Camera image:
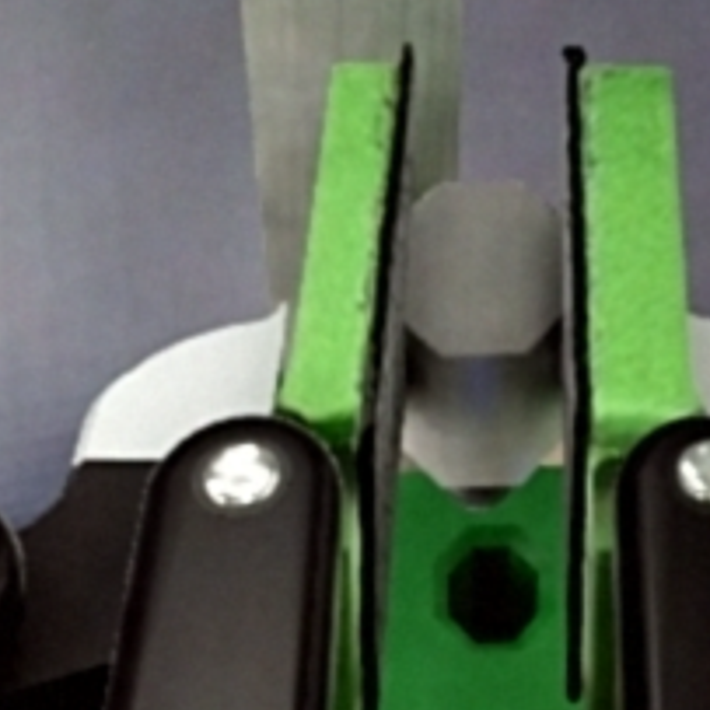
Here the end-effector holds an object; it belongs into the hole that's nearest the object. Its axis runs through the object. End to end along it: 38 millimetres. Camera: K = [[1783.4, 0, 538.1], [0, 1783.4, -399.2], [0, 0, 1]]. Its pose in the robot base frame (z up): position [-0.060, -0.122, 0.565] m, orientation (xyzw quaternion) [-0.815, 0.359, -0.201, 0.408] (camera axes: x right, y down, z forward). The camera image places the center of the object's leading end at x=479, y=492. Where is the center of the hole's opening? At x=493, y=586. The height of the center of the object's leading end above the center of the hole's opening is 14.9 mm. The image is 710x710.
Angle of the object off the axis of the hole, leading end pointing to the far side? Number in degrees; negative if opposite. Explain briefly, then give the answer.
If it were straight, the object would be seen about 27° from end-on
It's seen about 26° from end-on
Its rear end leans 27 - 26 = 1° to the near side, so its leading end points to the far side
So: 1
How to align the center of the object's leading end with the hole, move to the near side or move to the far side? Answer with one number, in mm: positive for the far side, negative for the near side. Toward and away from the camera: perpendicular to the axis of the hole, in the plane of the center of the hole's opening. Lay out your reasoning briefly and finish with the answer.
Leading end at x=479, y=492, hole at x=493, y=586
Gap along the axis ≈ 14.9 mm
Pushed straight in, it lands at x=476, y=570
Its miss has a component of 15.5 px to the far side
Scale that way ≈ 10.5 px/mm
Offset = 15.5 / 10.5 = 1.5 mm
So: -1.5
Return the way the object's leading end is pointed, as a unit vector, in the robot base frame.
[0.03, 0.01, -1.00]
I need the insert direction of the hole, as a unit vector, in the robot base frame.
[0.00, 0.00, -1.00]
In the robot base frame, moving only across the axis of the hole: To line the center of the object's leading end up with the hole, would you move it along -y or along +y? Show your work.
Move right ≈ 1.7 mm, along [0.65, -0.76, 0.00]
Move to the far side ≈ -1.5 mm, along [0.76, 0.65, 0.00]
y: 1.7 × -0.76 + -1.5 × 0.65 = -2.3 mm
So: -y
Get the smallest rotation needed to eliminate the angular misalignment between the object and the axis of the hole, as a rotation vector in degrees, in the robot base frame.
[-1, 2, 0]
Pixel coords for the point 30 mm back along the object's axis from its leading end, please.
x=480, y=317
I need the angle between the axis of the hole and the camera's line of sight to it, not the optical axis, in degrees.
25 degrees
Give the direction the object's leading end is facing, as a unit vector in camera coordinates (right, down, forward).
[-0.02, 0.79, 0.61]
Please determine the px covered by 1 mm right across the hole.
10.2
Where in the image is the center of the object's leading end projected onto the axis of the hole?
x=497, y=508
